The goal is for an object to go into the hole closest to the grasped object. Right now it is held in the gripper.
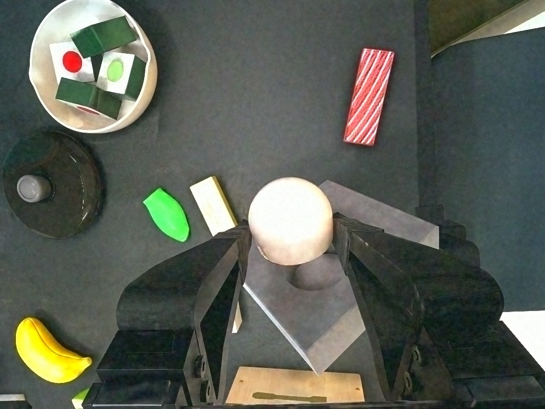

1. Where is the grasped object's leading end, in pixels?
(295, 239)
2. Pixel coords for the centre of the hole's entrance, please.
(315, 259)
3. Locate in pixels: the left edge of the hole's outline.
(282, 272)
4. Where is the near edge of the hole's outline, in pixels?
(327, 287)
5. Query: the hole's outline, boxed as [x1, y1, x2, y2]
[281, 233, 352, 290]
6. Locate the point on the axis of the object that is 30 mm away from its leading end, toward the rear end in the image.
(283, 187)
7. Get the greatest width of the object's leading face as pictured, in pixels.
76 px
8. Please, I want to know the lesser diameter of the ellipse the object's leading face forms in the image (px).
50 px
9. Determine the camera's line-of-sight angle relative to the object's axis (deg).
49.5°
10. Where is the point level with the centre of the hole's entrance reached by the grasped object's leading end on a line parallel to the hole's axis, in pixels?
(310, 275)
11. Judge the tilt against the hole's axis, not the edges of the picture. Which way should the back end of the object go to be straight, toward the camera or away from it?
Toward the camera, by 2.5°.
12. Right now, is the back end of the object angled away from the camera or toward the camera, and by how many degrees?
Away from the camera, 2.5 degrees
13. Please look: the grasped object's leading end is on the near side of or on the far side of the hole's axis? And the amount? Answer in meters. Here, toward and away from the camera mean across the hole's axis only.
near side, 0.0092 m
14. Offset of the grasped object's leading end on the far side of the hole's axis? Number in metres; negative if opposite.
-0.0092
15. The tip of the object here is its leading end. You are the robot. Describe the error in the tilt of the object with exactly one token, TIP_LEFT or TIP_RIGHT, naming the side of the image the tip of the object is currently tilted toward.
TIP_LEFT
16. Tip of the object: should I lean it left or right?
Right.
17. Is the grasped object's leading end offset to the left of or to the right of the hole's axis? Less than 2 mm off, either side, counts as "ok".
left
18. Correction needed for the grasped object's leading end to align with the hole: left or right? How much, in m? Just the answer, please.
right, 0.0061 m
